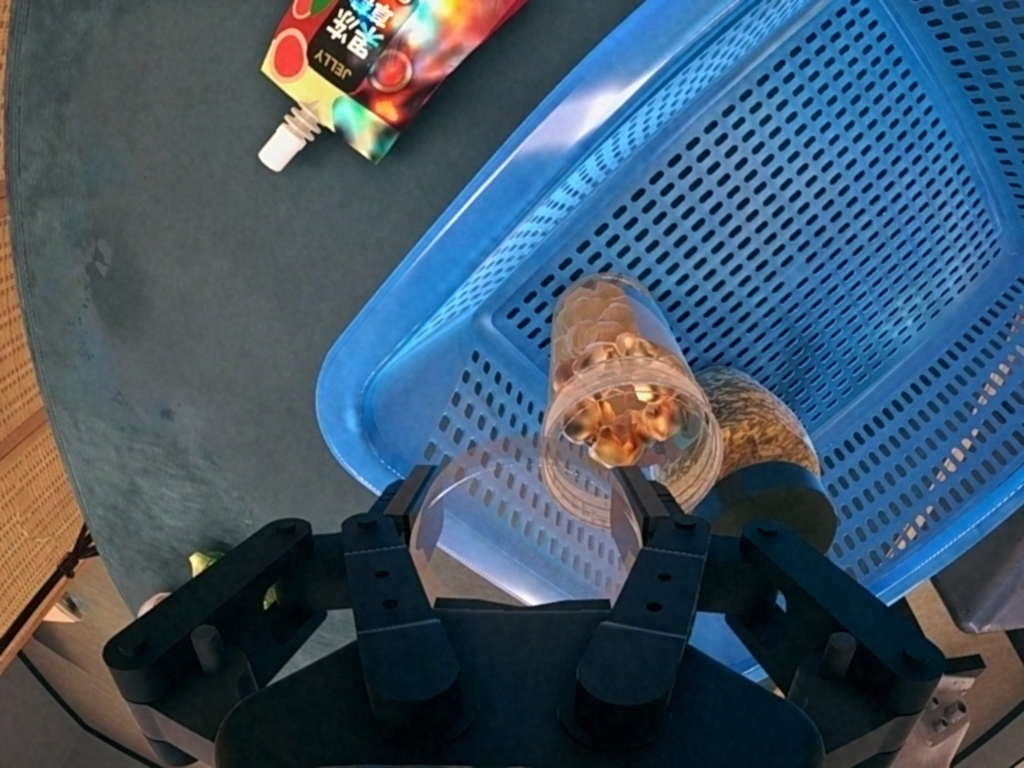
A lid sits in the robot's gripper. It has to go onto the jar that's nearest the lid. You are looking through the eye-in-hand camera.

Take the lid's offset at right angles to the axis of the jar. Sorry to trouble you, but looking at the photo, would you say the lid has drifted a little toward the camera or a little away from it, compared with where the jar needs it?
away
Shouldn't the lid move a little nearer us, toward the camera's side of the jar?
Yes
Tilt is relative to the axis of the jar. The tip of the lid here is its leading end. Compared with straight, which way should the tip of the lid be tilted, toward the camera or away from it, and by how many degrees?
Toward the camera, 14°
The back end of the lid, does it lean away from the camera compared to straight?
No
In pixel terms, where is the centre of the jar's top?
(633, 464)
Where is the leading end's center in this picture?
(526, 536)
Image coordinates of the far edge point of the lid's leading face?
(535, 618)
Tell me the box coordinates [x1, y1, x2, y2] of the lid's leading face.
[420, 435, 632, 619]
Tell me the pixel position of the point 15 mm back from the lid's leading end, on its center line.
(526, 568)
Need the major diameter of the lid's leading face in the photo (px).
212 px
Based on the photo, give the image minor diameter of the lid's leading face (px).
183 px
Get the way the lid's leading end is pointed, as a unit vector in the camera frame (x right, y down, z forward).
[0.03, -0.22, 0.97]
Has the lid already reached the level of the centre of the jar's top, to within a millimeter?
No
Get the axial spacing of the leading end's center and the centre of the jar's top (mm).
27 mm
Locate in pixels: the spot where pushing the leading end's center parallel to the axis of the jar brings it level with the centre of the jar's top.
(532, 472)
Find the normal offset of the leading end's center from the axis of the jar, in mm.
30 mm
